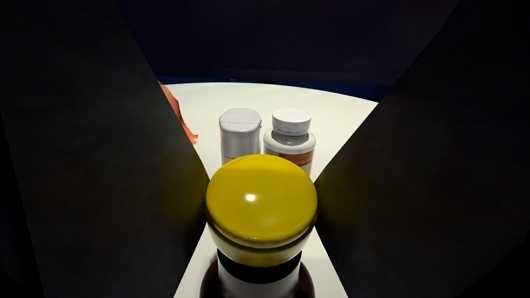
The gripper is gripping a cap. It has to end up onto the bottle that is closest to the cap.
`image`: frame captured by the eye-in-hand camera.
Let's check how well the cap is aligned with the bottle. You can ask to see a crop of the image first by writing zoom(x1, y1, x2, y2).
zoom(130, 98, 330, 298)
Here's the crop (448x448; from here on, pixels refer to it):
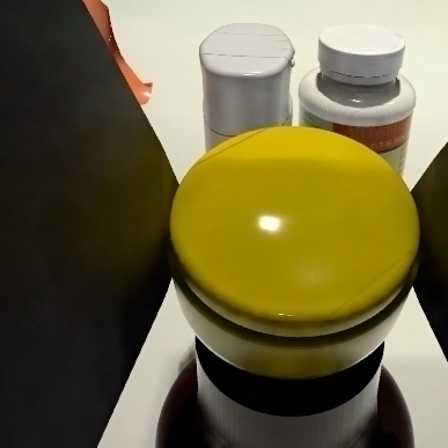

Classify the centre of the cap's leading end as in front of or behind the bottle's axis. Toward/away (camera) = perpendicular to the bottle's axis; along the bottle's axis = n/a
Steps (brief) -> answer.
Lower end at x=291, y=264, bottle at x=290, y=328
Gap along the axis ≈ 9.7 mm
Pushed straight on, it lands at x=289, y=304
Its miss has a component of 23.6 px away from the viewer
Scale that way ≈ 4.44 px/mm
Offset = 23.6 / 4.44 = 5.3 mm
Final answer: behind

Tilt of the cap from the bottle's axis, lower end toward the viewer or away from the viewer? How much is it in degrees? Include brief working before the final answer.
If it were straight, the cap would be seen about 47° from end-on
It's seen about 34° from end-on
Its rear end leans 47 - 34 = 13° toward the viewer, so its lower end points away from the viewer
Final answer: 13 degrees away

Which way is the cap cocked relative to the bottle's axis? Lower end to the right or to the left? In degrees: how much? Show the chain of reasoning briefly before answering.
Lower end at x=291, y=264
10 mm back along its center line: x=294, y=228
If it were straight, that would be at x=293, y=218
The difference has a component of 1.5 px to the right
At about 6.13 px/mm, that's 1.5 / 6.13 = 0.2 mm
Its rear end leans asin(0.2 / 10) = 1° that way, so its lower end points to the left
Final answer: 1 degree left
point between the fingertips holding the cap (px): x=288, y=219
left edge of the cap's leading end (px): x=176, y=258
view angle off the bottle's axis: 41 degrees
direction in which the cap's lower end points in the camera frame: [-0.06, 0.75, 0.66]
